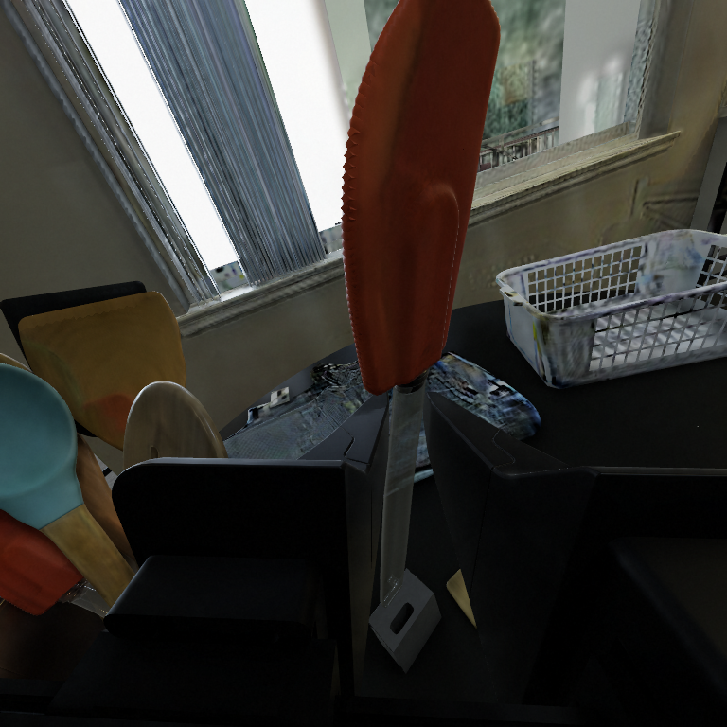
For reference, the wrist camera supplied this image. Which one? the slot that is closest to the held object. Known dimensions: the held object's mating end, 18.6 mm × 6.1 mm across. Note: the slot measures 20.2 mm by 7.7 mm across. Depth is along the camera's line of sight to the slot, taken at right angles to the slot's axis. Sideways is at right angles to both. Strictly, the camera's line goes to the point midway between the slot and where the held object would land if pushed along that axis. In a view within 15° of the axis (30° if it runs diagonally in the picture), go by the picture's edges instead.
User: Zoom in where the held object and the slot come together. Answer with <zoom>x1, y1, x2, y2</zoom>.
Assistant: <zoom>290, 510, 440, 660</zoom>
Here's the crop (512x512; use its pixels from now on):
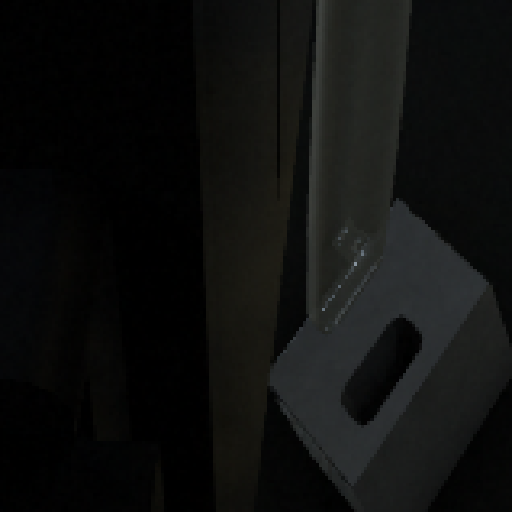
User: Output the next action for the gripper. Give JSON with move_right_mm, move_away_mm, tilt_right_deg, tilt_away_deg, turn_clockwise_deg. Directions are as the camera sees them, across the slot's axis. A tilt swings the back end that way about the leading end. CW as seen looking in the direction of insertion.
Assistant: {"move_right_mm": -0.5, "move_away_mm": -0.1, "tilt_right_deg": -12, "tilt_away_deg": 8, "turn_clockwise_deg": 4}
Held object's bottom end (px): (345, 287)
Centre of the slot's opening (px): (382, 368)
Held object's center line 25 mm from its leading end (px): (350, 226)
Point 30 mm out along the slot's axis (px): (351, 304)
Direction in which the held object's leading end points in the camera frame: [0.02, 0.83, 0.56]
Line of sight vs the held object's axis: 19 degrees
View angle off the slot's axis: 21 degrees
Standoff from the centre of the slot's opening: 3.6 cm
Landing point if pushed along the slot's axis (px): (383, 366)
